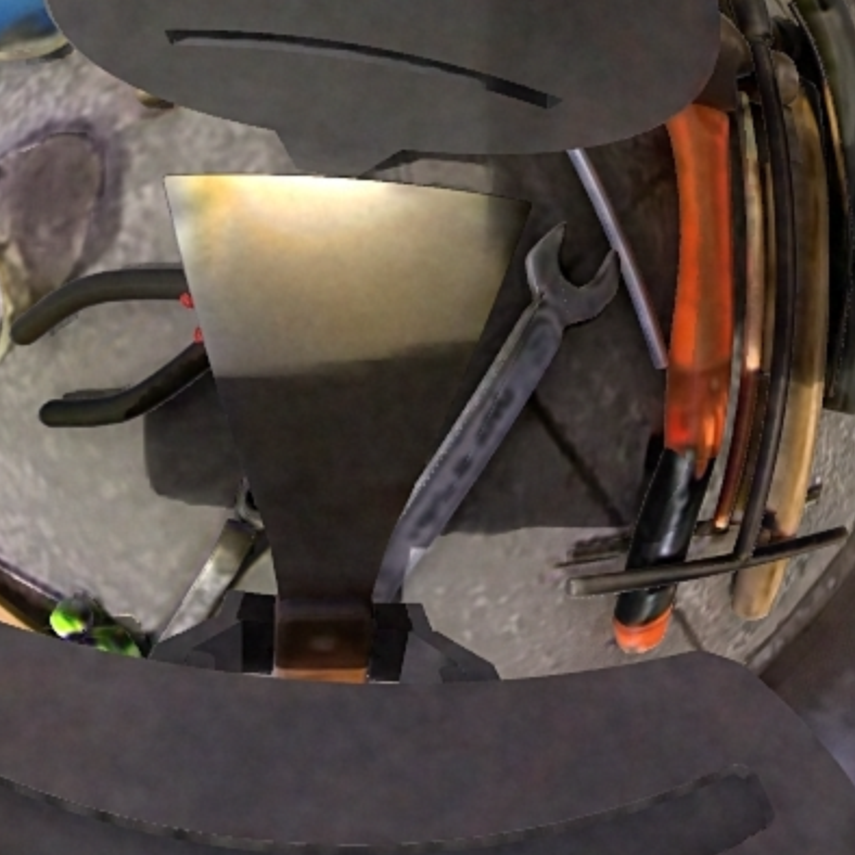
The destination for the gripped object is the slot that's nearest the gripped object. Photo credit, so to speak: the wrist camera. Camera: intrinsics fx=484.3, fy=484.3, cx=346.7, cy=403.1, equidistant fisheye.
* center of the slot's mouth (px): [371, 55]
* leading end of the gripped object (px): [355, 177]
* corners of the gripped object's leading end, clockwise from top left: [163, 174], [165, 174], [528, 199], [531, 199]
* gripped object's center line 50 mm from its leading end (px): [336, 448]
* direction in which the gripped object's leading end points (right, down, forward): [0.07, -0.90, -0.43]
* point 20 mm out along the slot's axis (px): [356, 164]
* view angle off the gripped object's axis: 89°
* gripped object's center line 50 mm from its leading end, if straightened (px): [318, 472]
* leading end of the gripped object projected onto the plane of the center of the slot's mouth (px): [371, 65]
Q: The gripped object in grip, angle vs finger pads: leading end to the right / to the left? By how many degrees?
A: left, 2°
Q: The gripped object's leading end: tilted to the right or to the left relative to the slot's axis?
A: left
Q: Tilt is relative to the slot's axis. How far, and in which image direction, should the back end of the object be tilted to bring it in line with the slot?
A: 3° to the left
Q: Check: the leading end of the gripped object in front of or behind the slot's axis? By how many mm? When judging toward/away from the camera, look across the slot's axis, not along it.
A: behind, 4 mm
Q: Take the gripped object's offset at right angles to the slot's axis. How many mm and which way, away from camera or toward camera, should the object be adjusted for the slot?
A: 4 mm toward the camera.
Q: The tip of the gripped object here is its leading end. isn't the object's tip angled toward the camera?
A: yes
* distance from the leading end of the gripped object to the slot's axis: 4 mm
